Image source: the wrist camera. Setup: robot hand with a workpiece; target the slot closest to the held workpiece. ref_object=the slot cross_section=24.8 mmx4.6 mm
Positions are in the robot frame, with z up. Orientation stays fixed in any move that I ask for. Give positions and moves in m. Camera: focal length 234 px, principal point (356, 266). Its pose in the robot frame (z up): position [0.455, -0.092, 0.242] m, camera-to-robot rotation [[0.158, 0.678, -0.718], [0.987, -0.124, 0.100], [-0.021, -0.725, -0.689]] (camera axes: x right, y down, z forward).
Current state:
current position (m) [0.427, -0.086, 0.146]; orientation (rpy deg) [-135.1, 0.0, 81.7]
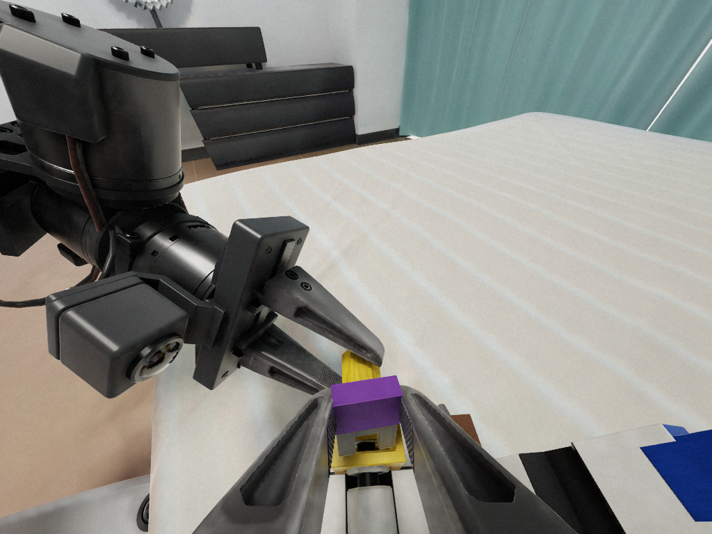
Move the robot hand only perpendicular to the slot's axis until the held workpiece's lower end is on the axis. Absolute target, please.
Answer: [0.425, -0.085, 0.146]
